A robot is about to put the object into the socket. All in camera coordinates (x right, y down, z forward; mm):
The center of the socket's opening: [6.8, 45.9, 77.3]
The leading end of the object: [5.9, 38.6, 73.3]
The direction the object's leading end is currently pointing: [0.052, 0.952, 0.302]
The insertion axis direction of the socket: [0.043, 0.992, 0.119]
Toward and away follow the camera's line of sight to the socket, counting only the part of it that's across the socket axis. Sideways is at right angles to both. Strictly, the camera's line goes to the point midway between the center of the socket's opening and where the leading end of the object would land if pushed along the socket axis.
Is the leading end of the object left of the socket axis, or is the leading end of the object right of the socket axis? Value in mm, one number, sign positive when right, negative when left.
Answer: -0.3

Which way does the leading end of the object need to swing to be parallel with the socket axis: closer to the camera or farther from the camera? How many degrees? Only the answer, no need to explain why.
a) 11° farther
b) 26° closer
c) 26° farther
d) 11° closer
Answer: d

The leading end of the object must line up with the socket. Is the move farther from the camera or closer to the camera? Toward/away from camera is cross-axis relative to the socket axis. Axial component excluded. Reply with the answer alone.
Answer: farther
